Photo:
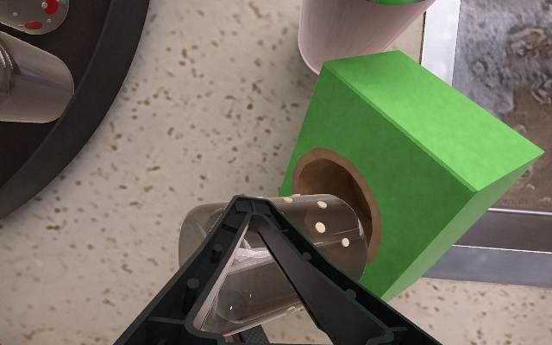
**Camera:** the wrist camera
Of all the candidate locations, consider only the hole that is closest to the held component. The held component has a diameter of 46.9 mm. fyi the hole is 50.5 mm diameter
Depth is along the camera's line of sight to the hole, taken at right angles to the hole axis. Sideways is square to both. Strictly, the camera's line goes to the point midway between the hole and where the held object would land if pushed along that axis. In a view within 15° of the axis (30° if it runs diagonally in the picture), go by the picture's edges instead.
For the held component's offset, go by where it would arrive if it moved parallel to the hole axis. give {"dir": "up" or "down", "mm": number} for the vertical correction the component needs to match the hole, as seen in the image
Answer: {"dir": "up", "mm": 13.5}

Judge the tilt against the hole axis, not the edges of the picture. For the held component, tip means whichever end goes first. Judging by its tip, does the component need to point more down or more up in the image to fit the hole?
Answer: up

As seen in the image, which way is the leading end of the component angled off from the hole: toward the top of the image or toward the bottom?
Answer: bottom

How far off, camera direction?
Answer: 3.9 mm too close to the camera.

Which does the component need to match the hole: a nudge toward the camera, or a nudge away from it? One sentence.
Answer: It needs a nudge away from the camera.

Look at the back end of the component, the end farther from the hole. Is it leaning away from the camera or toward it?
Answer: Toward it
